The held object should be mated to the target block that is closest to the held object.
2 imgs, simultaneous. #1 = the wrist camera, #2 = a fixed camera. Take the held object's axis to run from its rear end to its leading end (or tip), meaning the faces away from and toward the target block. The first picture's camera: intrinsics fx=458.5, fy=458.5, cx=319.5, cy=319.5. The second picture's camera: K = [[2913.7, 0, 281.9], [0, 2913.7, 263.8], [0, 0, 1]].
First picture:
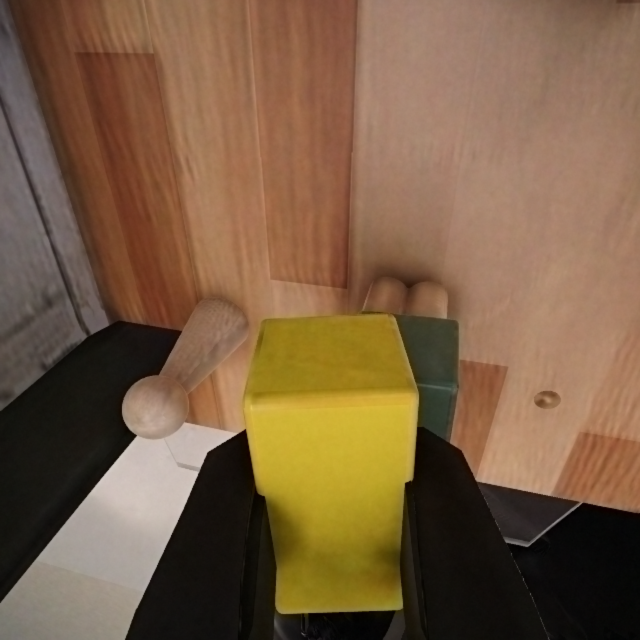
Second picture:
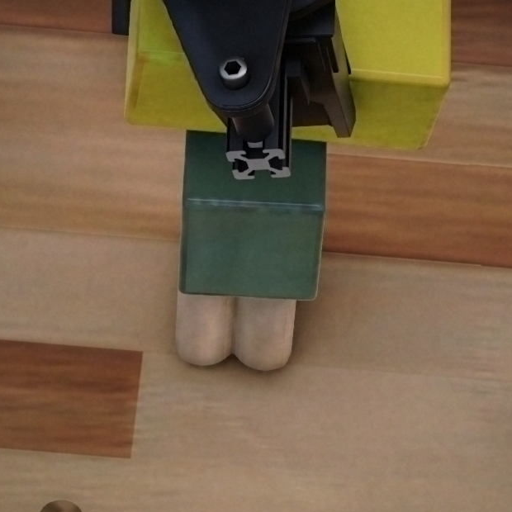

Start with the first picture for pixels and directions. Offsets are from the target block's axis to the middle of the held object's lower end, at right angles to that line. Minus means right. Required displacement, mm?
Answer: -15 mm
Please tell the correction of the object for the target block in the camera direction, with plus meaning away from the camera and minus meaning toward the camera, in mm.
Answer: +1 mm
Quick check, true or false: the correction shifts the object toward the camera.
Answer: False
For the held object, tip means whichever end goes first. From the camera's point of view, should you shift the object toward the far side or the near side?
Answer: The far side
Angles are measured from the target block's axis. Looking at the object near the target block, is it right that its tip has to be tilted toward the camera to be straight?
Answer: Yes
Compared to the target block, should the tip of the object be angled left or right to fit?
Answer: Right.
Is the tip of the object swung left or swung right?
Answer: It's swung left.
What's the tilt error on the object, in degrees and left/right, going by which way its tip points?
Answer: 14° left
